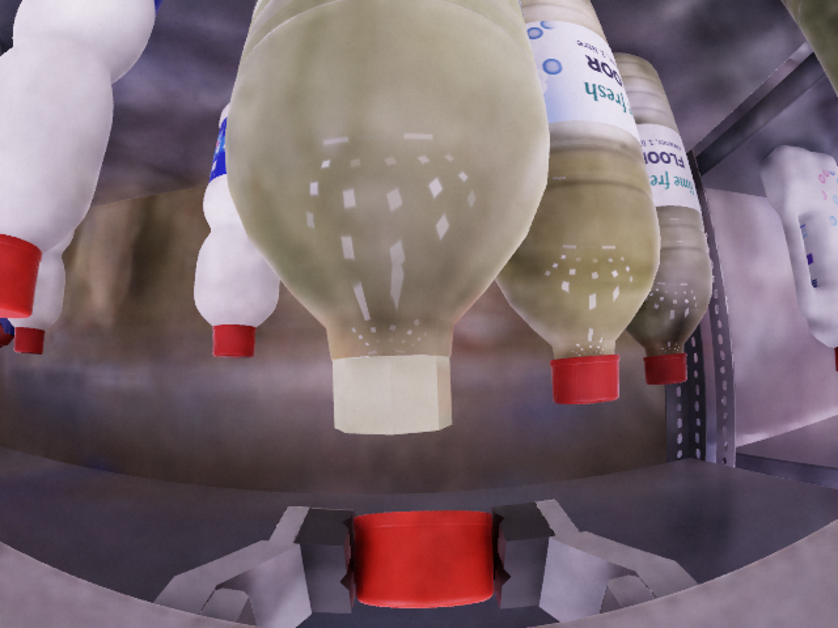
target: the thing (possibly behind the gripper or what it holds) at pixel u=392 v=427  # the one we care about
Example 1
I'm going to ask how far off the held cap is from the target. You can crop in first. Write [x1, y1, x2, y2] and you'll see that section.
[320, 360, 580, 620]
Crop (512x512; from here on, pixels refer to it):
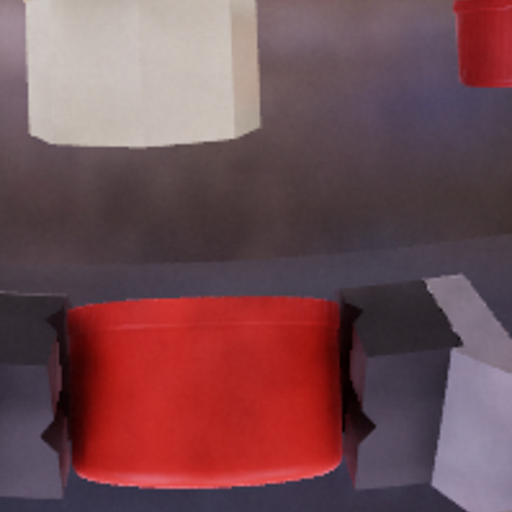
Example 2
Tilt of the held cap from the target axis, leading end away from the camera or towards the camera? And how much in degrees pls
away, 26°
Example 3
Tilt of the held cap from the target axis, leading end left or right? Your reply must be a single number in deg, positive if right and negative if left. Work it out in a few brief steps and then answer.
Leading end at (202, 314)
10 mm back along its center line: (205, 399)
If it were straight, that would be at (205, 391)
The difference has a component of 1.9 px left
At about 8.92 px/mm, that's 1.9 / 8.92 = 0.2 mm
Its back end leans asin(0.2 / 10) = 1° that way, so its leading end points right
=> 1
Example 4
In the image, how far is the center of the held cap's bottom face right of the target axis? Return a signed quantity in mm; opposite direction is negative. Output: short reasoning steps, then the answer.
Leading end at (202, 314), target at (143, 132)
Gap along the axis ≈ 21.4 mm
Pushed straight on, it lands at (196, 131)
Its miss has a component of 52.4 px right
Scale that way ≈ 9.09 px/mm
Offset = 52.4 / 9.09 = 5.8 mm
=> 5.8
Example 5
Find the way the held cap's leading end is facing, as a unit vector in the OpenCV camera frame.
[-0.03, -0.82, 0.57]
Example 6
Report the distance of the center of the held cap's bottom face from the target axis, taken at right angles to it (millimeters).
5.8 mm
